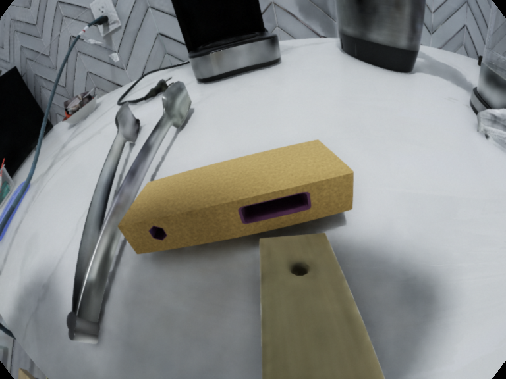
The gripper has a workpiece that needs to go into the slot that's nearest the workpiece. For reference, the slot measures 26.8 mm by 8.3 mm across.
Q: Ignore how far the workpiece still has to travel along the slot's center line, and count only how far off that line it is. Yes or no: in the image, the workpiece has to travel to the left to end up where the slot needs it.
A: Yes
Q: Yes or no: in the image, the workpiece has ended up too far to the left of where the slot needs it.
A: No
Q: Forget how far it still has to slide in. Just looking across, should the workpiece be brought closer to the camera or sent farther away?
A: closer
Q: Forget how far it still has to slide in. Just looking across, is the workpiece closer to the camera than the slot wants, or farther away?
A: farther away
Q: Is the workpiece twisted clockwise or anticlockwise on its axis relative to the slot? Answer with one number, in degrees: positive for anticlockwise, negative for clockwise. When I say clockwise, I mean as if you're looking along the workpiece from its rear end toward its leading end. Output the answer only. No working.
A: -9
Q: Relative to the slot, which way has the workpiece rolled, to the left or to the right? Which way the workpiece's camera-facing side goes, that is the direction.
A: right
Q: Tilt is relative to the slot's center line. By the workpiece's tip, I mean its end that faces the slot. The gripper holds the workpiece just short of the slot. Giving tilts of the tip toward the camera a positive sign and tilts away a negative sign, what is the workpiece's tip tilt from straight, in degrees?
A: -14°
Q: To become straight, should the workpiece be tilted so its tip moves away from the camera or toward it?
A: It should be tilted so its tip moves toward the camera.
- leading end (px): (293, 241)
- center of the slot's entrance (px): (275, 208)
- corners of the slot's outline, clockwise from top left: (240, 207), (306, 192), (308, 208), (245, 223)
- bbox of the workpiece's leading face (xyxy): [259, 231, 325, 250]
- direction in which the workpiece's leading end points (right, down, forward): [0.04, -0.29, 0.96]
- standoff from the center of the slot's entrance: 12.5 mm
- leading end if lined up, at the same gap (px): (280, 228)
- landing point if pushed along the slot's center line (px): (286, 220)
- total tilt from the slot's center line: 14°
